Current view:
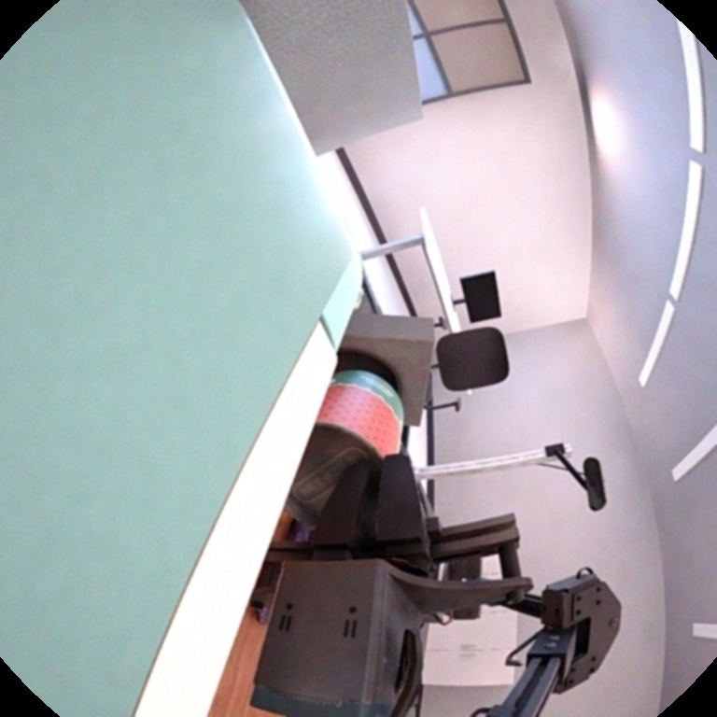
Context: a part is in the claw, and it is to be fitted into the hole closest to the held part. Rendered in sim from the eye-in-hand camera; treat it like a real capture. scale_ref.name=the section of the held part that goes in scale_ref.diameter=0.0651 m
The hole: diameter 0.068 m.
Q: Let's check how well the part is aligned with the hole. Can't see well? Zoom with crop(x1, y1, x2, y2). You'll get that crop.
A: crop(210, 300, 470, 560)
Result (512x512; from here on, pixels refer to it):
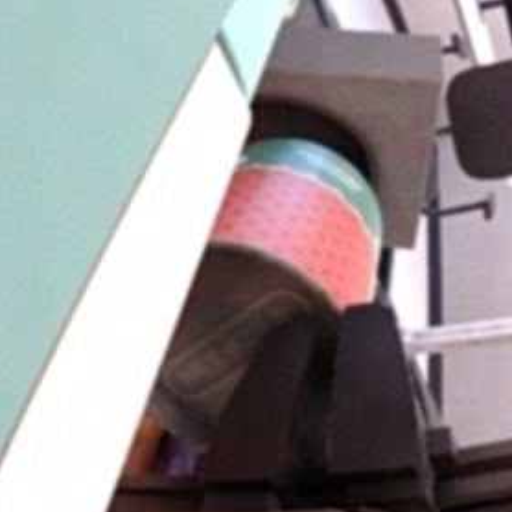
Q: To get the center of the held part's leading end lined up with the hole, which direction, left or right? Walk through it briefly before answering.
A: Leading end at (288, 226), hole at (280, 168)
Gap along the axis ≈ 26.1 mm
Pushed straight in, it lands at (299, 171)
Its miss has a component of 18.9 px right
Scale that way ≈ 2.64 px/mm
Offset = 18.9 / 2.64 = 7.2 mm
Answer: left
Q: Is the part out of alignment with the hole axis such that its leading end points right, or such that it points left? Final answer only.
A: right
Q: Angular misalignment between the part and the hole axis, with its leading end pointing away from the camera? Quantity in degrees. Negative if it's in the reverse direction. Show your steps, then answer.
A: If it were straight, the part would be seen about 54° from end-on
It's seen about 27° from end-on
Its tail end leans 54 - 27 = 27° closer to the camera, so its leading end points farther from the camera
Answer: +27
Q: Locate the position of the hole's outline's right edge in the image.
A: (368, 185)
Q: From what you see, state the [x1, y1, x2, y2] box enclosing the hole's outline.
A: [194, 101, 370, 222]
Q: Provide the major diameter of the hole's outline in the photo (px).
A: 179 px
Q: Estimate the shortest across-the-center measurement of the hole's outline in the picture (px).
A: 118 px
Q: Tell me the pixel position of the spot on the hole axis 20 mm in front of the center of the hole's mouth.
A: (271, 209)
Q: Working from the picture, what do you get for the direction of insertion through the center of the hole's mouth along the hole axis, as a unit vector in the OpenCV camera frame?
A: [0.15, -0.68, 0.72]
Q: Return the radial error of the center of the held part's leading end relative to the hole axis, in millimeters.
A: 7.2 mm
